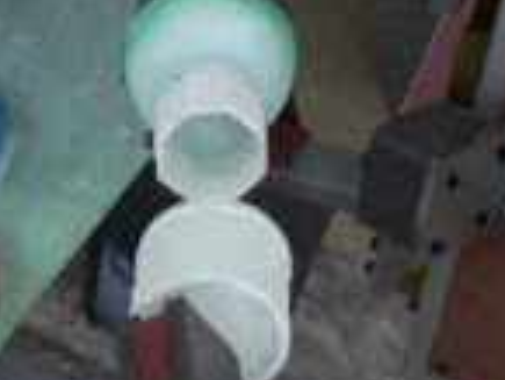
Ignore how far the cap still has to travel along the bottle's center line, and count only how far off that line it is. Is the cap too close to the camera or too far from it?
Too far

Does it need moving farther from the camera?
No.

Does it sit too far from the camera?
Yes.

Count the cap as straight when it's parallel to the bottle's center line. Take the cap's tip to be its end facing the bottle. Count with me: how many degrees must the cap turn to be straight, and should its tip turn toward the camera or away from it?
4 degrees, toward the camera.

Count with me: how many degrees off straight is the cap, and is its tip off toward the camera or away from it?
4 degrees, away from the camera.

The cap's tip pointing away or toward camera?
away
